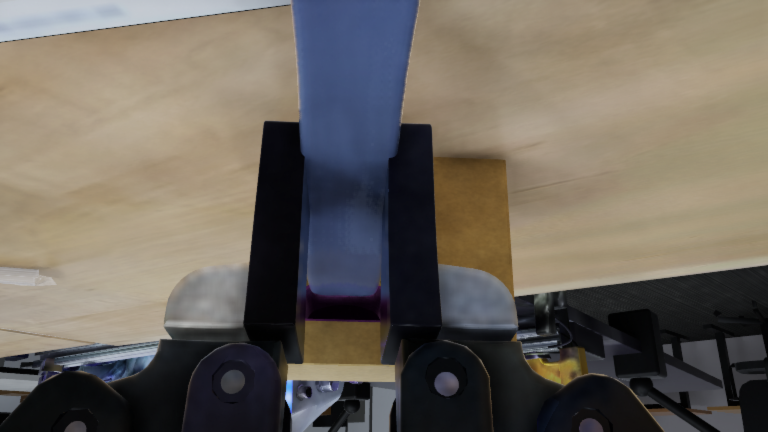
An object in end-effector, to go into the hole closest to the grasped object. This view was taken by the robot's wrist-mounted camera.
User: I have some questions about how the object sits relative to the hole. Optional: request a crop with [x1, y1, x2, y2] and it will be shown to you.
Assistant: [250, 170, 420, 340]
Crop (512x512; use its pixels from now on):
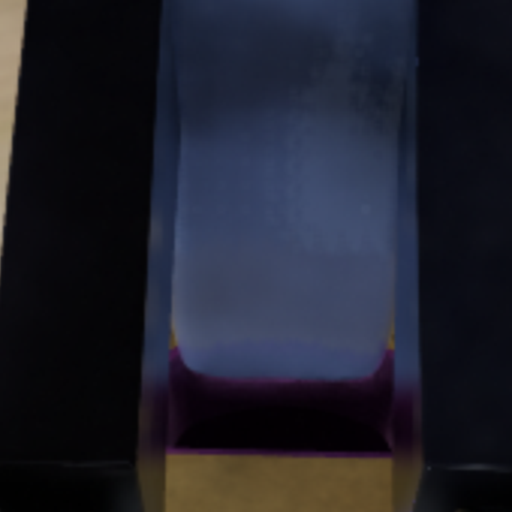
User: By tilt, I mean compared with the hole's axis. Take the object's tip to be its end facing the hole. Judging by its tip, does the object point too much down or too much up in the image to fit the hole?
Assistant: down
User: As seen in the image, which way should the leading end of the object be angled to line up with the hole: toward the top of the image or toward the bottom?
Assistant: top
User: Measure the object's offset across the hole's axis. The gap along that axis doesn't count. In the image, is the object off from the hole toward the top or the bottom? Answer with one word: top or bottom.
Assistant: top
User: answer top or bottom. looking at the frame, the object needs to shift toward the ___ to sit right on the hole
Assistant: bottom
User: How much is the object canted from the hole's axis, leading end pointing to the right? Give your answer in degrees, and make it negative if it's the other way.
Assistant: 0
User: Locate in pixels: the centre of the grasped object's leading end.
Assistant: (281, 367)
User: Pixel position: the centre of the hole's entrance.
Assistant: (285, 390)
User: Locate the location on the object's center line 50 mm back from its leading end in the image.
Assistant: (290, 96)
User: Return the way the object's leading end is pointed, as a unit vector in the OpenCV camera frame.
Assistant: [-0.07, 0.46, 0.88]
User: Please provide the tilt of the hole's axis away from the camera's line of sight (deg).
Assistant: 13 degrees
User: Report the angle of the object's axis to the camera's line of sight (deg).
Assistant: 21 degrees
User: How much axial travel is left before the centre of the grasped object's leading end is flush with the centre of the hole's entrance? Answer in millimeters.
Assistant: Hard to tell when looking along the axis: roughly 0 to 13 mm. A look from the side would help.
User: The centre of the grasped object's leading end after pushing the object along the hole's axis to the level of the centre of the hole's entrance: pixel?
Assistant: (281, 373)
